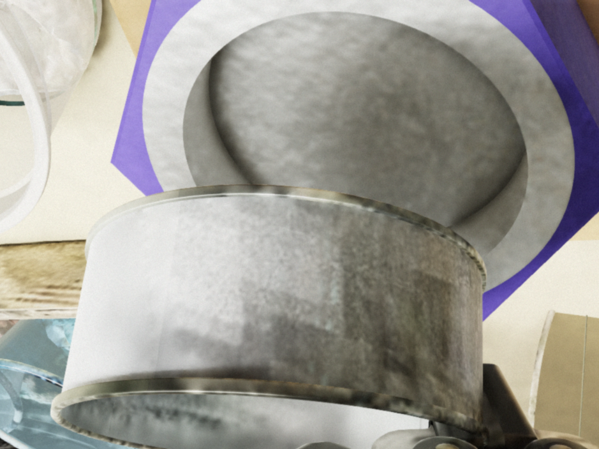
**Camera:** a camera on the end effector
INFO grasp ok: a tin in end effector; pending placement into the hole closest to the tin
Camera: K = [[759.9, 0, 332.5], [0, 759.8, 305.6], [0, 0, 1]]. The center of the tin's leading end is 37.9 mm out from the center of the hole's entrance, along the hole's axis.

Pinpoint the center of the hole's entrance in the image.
(349, 173)

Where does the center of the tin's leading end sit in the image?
(288, 274)

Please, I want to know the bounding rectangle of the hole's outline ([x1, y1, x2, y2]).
[182, 11, 527, 288]

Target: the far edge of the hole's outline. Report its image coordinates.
(315, 280)

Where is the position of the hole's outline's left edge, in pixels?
(183, 121)

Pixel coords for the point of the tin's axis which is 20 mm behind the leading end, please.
(280, 363)

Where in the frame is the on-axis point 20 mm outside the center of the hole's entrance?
(334, 228)

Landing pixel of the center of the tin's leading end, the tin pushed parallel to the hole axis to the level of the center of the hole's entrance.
(324, 163)

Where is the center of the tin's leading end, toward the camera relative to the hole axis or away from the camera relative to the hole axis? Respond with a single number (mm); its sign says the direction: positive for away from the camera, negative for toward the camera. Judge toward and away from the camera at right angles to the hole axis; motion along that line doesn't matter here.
-0.6

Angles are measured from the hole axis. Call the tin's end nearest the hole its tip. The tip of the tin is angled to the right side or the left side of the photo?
It is angled to the left side.

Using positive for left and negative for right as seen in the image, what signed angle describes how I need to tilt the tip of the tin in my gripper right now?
-11.5°

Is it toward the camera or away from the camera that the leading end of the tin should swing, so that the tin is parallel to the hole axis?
Away

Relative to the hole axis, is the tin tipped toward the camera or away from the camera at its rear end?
Away
